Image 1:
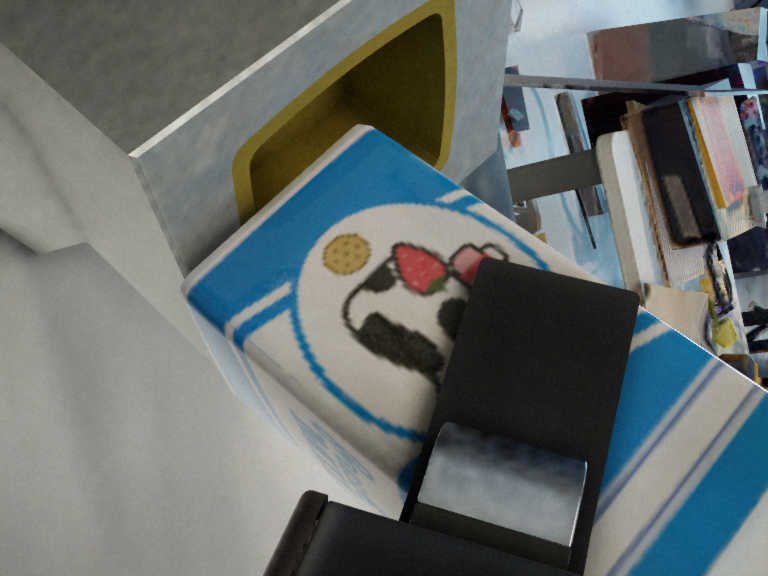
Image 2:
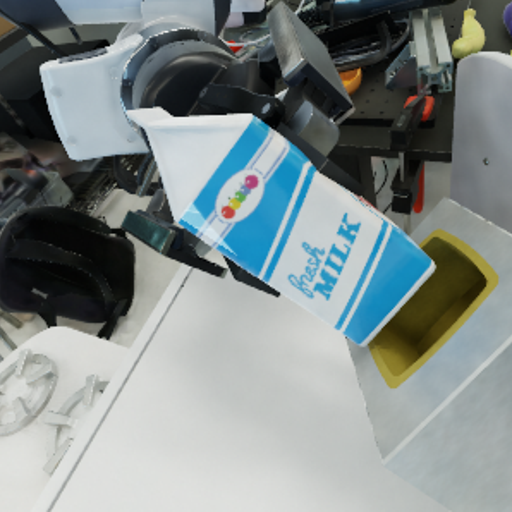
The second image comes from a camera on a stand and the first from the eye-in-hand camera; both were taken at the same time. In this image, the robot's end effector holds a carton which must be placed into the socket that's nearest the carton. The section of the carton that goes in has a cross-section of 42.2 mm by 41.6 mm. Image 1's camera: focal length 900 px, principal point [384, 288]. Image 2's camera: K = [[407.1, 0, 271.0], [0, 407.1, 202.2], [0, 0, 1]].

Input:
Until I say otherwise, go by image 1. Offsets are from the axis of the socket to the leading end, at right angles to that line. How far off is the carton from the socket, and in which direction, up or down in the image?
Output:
20.0 mm down

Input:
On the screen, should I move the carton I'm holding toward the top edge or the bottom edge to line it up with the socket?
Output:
top

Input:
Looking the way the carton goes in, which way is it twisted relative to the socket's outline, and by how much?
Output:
Counterclockwise, 2°

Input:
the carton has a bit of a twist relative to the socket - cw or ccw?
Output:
ccw

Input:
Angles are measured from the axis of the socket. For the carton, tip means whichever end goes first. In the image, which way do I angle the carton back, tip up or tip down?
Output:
Tip up

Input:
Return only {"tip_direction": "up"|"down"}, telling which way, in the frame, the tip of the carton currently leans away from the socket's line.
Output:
{"tip_direction": "down"}

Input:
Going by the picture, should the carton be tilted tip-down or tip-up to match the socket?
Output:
tip-up

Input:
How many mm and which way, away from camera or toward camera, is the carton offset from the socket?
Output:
1.3 mm toward the camera.
